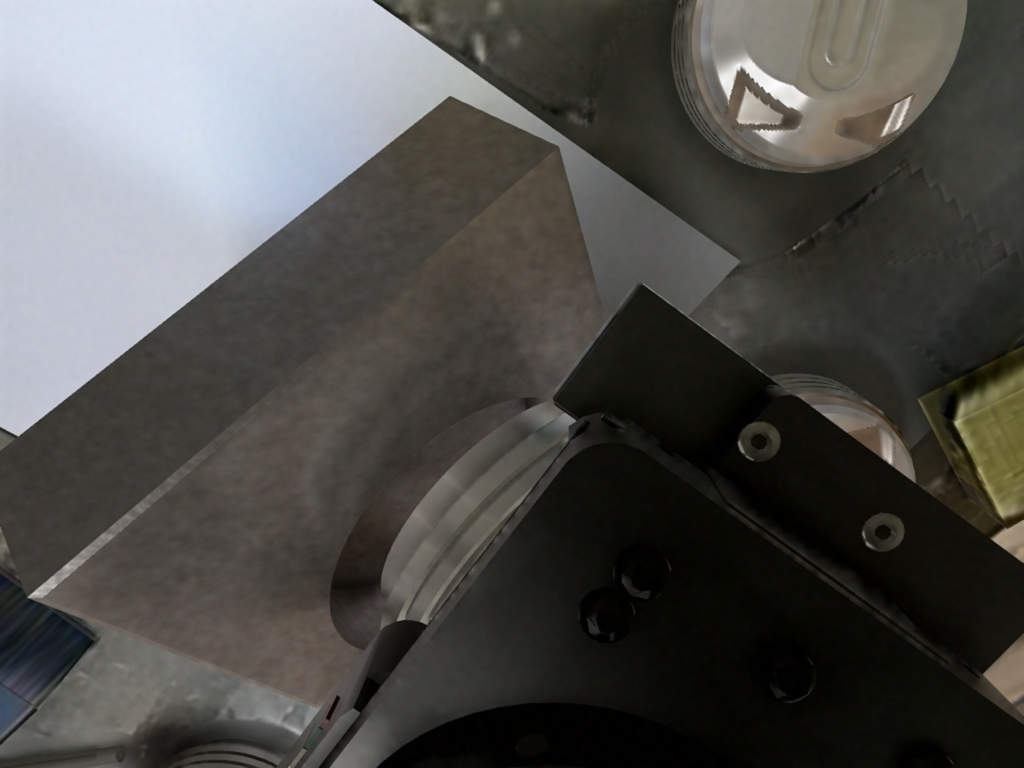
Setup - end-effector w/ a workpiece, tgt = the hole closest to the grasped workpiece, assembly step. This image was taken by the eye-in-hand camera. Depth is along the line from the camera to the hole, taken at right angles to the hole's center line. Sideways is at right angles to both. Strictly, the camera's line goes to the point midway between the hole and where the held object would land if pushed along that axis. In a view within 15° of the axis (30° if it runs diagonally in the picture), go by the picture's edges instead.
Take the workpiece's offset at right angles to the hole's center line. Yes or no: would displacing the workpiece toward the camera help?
No

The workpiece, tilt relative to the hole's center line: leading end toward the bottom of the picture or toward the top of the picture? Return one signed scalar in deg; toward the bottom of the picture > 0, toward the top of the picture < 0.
-1.4

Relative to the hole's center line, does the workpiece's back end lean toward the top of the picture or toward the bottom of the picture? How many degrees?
Down, 1.4°

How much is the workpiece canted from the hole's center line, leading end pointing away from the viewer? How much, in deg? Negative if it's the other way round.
-8.8
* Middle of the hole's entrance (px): [469, 529]
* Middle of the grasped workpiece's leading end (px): [494, 506]
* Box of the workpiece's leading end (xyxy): [380, 397, 591, 608]
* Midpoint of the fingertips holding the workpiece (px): [557, 553]
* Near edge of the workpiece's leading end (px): [455, 463]
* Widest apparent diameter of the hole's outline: 319 px
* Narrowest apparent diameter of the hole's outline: 159 px
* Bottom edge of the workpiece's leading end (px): [393, 607]
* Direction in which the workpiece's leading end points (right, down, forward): [-0.67, -0.60, 0.45]
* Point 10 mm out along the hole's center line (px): [493, 553]
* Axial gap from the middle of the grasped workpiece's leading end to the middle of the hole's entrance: 6.8 mm
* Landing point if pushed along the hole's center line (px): [478, 490]
